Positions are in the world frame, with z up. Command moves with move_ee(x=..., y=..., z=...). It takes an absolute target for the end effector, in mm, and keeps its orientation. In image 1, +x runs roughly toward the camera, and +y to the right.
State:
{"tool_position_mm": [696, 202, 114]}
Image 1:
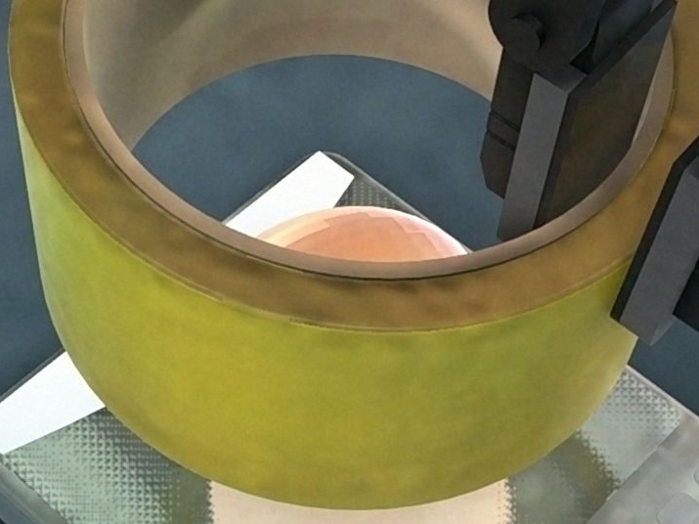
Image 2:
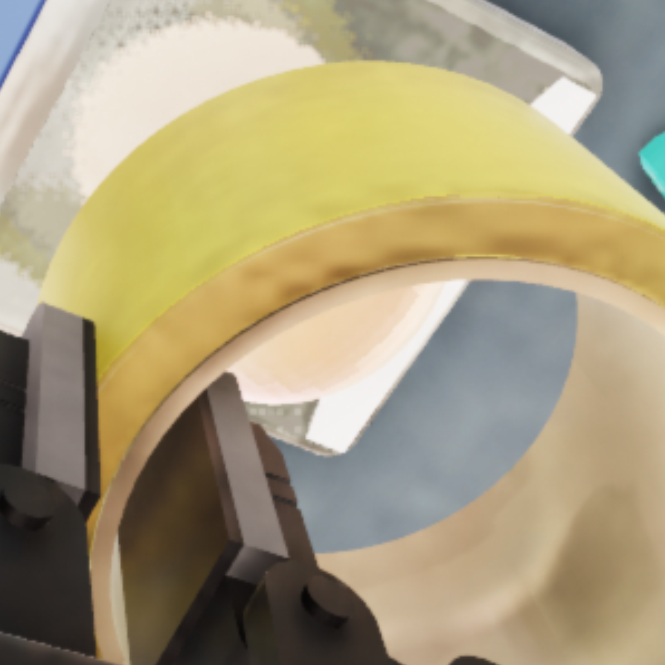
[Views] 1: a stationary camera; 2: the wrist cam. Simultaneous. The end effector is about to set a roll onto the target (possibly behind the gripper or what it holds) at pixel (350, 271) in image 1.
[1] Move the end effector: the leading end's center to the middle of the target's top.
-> move_ee(x=702, y=203, z=113)
